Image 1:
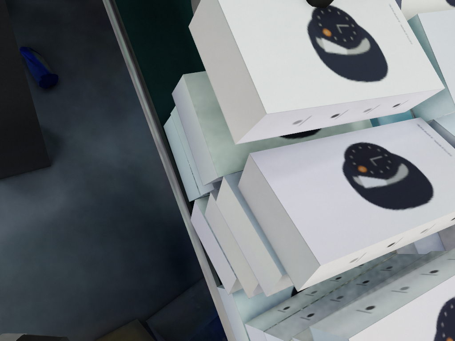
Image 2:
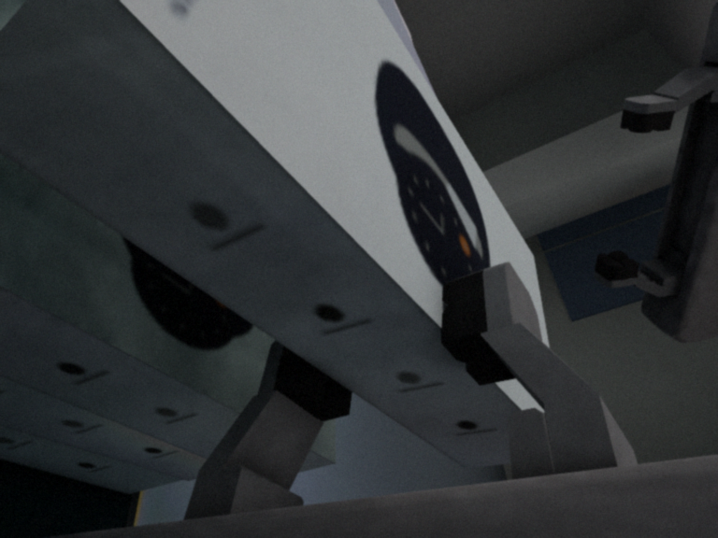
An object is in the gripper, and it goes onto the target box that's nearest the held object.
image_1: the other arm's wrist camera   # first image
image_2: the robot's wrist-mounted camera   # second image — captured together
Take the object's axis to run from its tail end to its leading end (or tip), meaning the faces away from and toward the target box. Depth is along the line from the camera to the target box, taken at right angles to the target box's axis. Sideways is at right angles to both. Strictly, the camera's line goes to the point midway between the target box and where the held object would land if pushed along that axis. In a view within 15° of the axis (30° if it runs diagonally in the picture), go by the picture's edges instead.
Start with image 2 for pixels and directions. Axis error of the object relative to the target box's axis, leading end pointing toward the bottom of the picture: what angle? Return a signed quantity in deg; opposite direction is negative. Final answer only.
-1

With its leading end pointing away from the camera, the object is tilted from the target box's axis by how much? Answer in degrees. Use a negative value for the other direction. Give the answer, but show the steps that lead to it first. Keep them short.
Leading end at (334, 239)
30 mm back along its center line: (429, 201)
If it were straight, that would be at (433, 197)
The difference has a component of 3.3 px nearer to the camera
At about 0.65 px/mm, that's 3.3 / 0.65 = 5.1 mm
Its tail end leans asin(5.1 / 30) = 10° that way, so its leading end points further from the camera
Answer: 10

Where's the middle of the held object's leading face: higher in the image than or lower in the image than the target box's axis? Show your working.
Leading end at (334, 239), target box at (199, 261)
Gap along the axis ≈ 43.5 mm
Pushed straight on, it lands at (215, 291)
Its miss has a component of 34.6 px toward the bottom of the picture
Scale that way ≈ 3.24 px/mm
Offset = 34.6 / 3.24 = 10.7 mm
Answer: lower

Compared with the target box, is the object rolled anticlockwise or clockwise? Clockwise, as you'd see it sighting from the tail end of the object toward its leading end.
clockwise

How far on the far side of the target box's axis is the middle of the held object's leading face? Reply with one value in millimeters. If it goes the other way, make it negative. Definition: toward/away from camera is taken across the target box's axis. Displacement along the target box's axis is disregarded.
0.7
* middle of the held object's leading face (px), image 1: (311, 75)
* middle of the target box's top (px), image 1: (289, 105)
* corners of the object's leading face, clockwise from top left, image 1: (188, 26), (360, 29), (404, 112), (235, 144)
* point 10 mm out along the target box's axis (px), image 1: (296, 100)
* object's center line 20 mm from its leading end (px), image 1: (330, 56)
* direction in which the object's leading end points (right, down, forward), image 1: [-0.42, 0.37, 0.83]
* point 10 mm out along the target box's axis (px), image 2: (224, 249)
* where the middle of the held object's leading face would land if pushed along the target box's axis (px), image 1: (278, 100)

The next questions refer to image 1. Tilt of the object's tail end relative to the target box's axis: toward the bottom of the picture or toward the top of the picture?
up
